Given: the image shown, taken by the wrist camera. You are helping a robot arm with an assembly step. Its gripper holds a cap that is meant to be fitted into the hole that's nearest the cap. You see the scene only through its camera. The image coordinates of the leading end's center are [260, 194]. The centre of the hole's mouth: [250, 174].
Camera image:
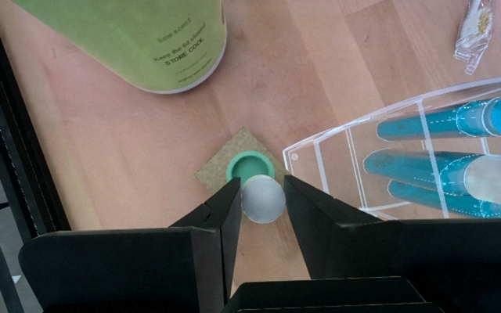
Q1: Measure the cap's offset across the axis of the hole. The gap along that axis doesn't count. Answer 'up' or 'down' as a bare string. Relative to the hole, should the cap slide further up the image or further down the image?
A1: up
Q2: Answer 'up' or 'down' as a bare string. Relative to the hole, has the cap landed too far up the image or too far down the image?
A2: down
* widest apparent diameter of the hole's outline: 40 px
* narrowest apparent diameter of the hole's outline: 40 px
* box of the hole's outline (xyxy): [230, 154, 270, 194]
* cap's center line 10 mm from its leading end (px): [262, 197]
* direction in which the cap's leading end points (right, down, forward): [-0.02, 0.05, 1.00]
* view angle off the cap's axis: 9 degrees
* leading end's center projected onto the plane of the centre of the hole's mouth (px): [257, 189]
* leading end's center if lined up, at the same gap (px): [251, 177]
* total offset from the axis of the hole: 11 mm
